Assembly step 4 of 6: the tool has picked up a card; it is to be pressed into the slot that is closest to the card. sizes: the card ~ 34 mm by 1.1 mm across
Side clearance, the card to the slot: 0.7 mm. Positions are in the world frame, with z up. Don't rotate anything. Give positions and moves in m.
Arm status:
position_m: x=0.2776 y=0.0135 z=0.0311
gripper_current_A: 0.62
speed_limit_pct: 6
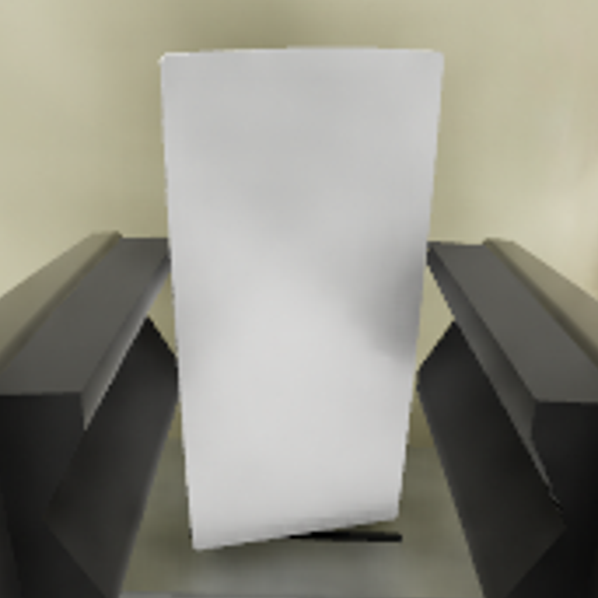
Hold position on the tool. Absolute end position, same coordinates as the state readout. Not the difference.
x=0.2776 y=0.0135 z=0.0311
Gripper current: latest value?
0.62 A
